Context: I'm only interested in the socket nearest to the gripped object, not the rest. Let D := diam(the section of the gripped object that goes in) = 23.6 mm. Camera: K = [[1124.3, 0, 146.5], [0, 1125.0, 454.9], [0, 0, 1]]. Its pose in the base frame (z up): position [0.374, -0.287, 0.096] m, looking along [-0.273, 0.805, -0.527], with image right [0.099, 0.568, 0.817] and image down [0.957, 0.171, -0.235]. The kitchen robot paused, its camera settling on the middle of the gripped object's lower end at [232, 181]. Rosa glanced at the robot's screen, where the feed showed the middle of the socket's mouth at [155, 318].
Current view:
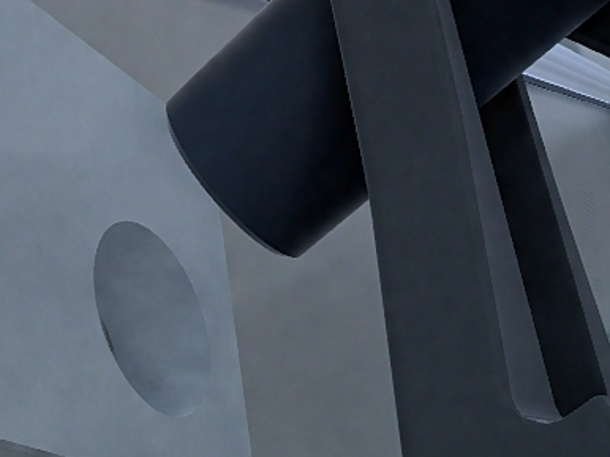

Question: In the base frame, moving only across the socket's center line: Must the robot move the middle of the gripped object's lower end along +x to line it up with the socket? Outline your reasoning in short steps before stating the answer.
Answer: Move down in the image ≈ 11.7 mm, along [0.87, 0.49, 0.00]
Move farther from the camera ≈ -5.0 mm, along [-0.49, 0.87, 0.00]
x: 11.7 × 0.87 + -5.0 × -0.49 = 12.6 mm
Answer: yes
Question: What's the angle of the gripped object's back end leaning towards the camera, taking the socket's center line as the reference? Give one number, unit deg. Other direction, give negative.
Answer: -7
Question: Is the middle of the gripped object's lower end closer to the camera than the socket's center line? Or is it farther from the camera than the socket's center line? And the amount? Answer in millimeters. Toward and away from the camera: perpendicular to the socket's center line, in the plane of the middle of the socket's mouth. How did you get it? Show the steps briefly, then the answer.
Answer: Leading end at [232, 181], socket at [155, 318]
Gap along the axis ≈ 13.3 mm
Pushed straight in, it lands at [139, 221]
Its miss has a component of 19.5 px farther from the camera
Scale that way ≈ 3.94 px/mm
Offset = 19.5 / 3.94 = 4.9 mm
Answer: 4.9 mm farther
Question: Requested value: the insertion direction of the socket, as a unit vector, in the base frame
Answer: [0.00, 0.00, -1.00]
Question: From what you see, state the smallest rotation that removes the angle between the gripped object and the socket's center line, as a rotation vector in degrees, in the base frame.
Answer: [-3, 20, 0]
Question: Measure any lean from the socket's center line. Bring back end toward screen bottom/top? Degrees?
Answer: Toward screen bottom, 19°
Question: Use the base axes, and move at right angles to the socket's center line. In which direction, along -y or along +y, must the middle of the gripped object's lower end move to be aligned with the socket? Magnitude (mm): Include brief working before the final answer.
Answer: Move down in the image ≈ 11.7 mm, along [0.87, 0.49, 0.00]
Move farther from the camera ≈ -5.0 mm, along [-0.49, 0.87, 0.00]
y: 11.7 × 0.49 + -5.0 × 0.87 = 1.4 mm
Answer: 1.4 mm +y
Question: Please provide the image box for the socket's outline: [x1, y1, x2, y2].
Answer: [93, 221, 210, 417]
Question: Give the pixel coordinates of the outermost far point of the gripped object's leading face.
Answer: [260, 178]
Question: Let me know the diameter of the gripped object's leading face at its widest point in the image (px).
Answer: 204
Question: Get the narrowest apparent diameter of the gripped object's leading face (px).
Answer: 52
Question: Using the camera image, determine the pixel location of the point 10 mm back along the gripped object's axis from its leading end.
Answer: [297, 123]
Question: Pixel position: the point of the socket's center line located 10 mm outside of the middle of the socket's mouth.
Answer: [226, 293]
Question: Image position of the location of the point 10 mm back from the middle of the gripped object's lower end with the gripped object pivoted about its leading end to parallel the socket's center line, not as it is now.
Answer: [308, 149]
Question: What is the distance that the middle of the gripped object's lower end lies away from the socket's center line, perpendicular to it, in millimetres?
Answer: 12.7
